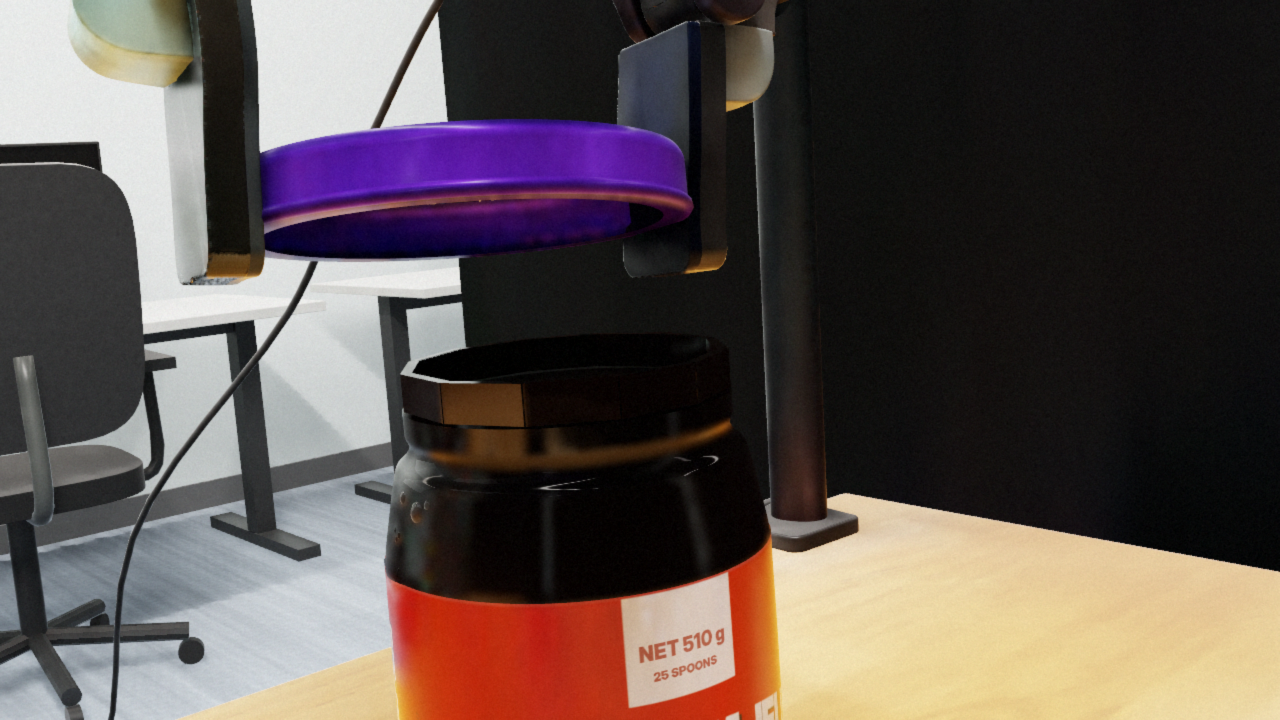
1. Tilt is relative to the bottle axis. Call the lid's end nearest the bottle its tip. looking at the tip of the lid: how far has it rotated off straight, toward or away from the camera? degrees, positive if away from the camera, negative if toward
-10°

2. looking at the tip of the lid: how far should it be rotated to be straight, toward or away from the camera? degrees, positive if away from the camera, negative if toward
+10°

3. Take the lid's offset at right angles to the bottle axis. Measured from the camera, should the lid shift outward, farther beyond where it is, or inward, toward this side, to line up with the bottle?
Outward

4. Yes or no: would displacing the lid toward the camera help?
No

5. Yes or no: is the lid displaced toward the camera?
Yes

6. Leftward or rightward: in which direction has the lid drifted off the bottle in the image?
Leftward

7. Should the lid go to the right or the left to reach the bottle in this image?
The right

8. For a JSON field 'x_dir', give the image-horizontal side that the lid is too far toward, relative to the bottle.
left
